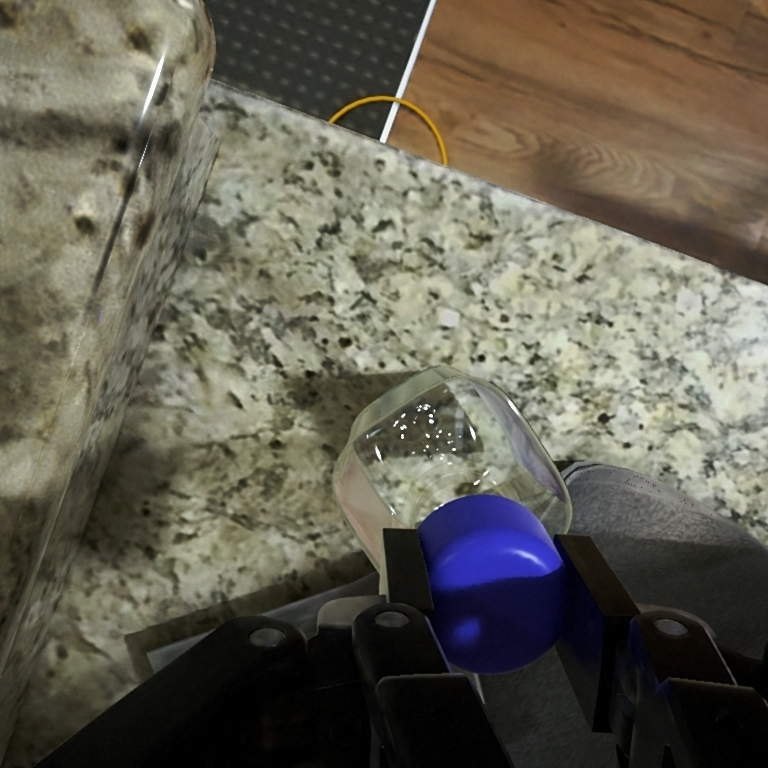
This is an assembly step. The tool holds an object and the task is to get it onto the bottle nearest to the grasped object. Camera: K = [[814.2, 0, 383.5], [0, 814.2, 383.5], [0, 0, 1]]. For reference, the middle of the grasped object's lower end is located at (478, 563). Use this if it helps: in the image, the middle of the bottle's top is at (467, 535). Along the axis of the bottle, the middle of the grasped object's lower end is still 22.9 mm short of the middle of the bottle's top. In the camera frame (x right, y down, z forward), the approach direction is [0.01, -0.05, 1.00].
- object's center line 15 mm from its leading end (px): (491, 598)
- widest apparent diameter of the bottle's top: 107 px
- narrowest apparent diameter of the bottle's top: 104 px
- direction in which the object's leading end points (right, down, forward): [-0.05, -0.24, 0.97]
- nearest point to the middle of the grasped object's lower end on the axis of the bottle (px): (476, 561)
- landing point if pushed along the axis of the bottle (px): (469, 537)
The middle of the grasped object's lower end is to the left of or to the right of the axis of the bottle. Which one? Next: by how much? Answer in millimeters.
right, 0.4 mm
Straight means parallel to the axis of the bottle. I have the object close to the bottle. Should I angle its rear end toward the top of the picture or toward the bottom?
Top
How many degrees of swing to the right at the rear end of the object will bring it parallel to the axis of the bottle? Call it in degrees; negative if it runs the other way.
-3.8
